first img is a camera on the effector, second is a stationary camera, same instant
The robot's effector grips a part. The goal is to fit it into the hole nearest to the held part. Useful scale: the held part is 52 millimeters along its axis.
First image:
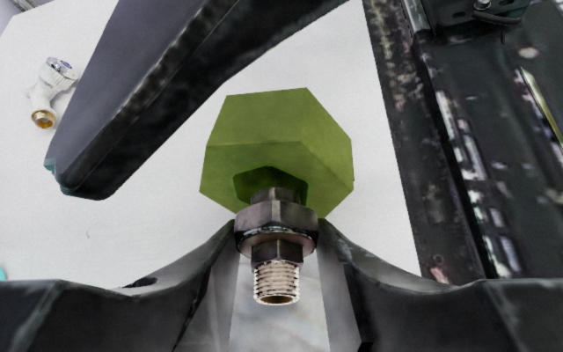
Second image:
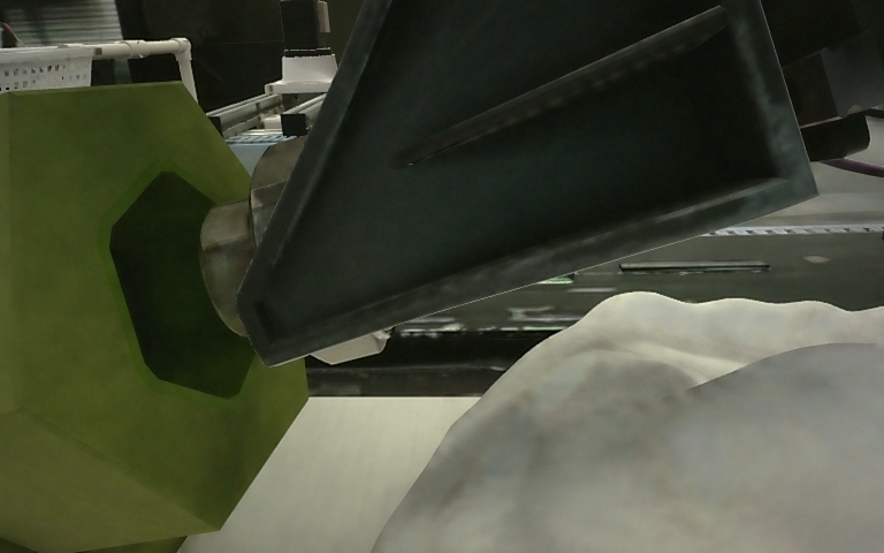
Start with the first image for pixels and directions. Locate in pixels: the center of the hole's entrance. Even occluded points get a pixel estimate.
(270, 192)
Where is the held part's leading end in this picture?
(276, 199)
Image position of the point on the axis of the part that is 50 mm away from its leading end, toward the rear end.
(276, 296)
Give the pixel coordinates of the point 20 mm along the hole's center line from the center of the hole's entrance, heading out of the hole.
(265, 223)
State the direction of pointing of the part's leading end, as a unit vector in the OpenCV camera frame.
[-0.01, -0.79, 0.62]
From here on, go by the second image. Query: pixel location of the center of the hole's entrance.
(201, 286)
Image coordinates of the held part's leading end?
(231, 275)
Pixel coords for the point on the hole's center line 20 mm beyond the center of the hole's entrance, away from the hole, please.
(293, 262)
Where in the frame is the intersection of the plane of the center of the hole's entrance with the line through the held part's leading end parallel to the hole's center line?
(211, 280)
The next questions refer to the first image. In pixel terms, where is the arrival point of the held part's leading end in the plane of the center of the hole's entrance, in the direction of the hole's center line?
(277, 192)
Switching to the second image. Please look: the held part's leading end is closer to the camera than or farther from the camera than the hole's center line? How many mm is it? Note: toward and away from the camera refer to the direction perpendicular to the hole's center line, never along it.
farther, 4 mm
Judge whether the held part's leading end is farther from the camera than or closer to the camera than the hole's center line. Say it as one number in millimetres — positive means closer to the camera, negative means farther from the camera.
-4
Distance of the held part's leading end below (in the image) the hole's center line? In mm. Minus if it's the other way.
-1
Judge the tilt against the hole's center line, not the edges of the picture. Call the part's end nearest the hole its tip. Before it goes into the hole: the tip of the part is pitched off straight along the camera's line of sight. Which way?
Toward the lens
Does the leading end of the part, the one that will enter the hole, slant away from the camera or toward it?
toward
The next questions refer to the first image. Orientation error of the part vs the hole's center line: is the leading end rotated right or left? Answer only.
left
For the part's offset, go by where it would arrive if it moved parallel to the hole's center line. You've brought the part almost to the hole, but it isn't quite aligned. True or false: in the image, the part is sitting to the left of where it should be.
False
